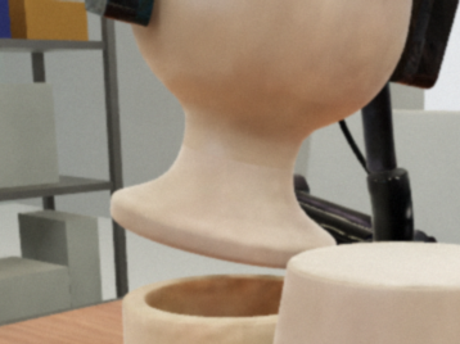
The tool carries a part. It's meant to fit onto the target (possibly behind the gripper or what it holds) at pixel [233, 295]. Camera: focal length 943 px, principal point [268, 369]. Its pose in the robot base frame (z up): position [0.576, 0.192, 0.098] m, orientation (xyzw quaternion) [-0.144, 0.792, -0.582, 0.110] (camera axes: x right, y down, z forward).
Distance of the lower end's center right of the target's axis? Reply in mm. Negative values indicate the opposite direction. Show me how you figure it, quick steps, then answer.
Lower end at [221, 238], target at [233, 295]
Gap along the axis ≈ 9.9 mm
Pushed straight on, it lands at [222, 291]
Its miss has a component of 10.9 px left
Scale that way ≈ 5.4 px/mm
Offset = 10.9 / 5.4 = 2.0 mm
So: -2.0

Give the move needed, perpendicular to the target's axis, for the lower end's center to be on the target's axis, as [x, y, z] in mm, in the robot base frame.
[-3.3, 2.6, 0.0]

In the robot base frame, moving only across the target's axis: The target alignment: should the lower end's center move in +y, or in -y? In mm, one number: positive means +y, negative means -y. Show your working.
Move right ≈ 2.0 mm, along [-0.92, -0.40, 0.00]
Move away from the camera ≈ -3.7 mm, along [0.40, -0.92, 0.00]
y: 2.0 × -0.4 + -3.7 × -0.92 = 2.6 mm
So: +2.6

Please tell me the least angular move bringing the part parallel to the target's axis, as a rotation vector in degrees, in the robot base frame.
[-4, 12, 0]

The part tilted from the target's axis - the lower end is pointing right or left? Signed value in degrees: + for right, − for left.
-13

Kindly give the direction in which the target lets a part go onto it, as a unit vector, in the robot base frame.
[0.00, 0.00, -1.00]

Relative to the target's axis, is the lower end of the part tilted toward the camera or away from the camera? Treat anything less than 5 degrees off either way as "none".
none

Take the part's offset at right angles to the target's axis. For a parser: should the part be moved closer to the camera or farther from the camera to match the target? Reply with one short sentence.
It should be moved closer to the camera.

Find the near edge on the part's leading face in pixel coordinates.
[220, 261]

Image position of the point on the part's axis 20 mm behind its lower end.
[244, 129]

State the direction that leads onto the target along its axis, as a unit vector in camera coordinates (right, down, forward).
[0.01, 0.95, 0.30]

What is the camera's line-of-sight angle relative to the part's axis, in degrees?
80

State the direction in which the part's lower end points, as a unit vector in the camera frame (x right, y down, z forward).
[-0.22, 0.93, 0.30]
